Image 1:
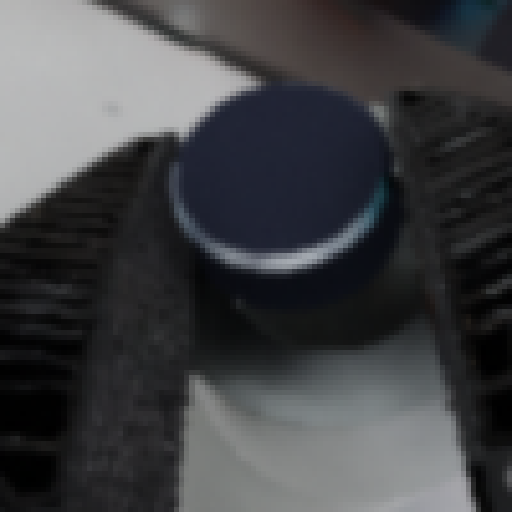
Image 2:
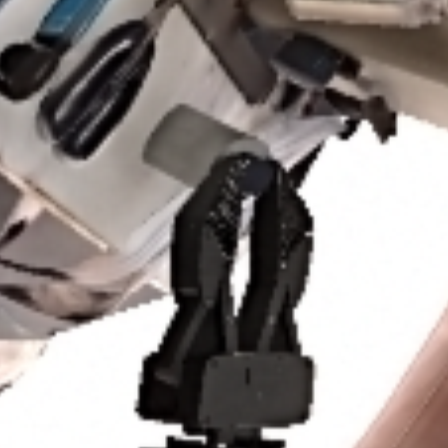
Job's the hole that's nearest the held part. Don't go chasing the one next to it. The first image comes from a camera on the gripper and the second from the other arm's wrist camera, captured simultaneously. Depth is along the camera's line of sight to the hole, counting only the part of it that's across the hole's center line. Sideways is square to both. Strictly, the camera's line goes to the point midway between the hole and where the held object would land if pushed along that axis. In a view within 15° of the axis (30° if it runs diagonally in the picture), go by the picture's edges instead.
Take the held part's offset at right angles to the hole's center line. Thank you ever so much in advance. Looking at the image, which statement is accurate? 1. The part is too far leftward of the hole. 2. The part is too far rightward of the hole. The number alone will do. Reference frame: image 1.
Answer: 1
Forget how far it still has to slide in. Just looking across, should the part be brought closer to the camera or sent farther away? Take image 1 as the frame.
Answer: closer
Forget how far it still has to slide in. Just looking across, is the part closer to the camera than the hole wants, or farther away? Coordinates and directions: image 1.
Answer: farther away
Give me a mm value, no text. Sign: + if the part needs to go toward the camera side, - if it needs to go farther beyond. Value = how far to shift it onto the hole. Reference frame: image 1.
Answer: 2.1
